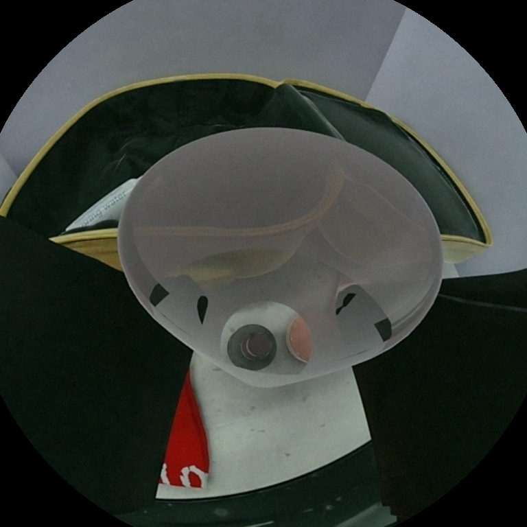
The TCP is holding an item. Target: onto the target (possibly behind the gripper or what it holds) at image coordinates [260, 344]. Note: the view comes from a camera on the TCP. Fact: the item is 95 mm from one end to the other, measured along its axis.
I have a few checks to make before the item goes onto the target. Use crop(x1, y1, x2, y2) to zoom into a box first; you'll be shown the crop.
crop(210, 250, 350, 390)
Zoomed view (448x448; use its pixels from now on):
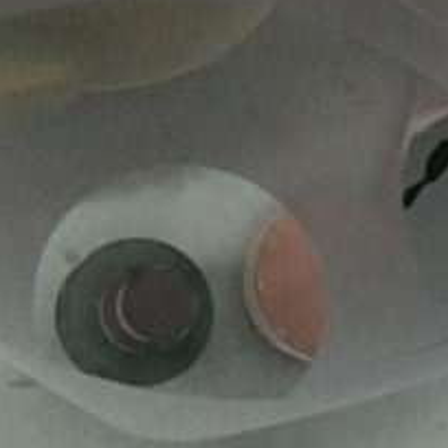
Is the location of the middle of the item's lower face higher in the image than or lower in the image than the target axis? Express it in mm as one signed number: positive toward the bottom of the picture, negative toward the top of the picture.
0
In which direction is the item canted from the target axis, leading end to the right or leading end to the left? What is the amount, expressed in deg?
right, 7°
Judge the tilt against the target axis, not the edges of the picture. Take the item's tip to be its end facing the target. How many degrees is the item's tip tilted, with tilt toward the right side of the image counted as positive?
7°
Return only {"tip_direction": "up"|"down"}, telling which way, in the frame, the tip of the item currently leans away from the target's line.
{"tip_direction": "down"}
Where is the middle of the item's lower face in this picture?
(180, 296)
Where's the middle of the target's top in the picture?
(160, 303)
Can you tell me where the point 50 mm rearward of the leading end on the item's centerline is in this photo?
(199, 177)
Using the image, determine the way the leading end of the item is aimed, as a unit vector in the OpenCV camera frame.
[-0.02, 0.58, 0.81]
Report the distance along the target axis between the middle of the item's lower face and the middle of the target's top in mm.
Can't tell exactly when looking along the axis: about 21 to 36 mm. A side view would help.
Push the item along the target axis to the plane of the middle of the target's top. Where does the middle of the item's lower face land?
(161, 303)
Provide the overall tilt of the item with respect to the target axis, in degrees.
12°
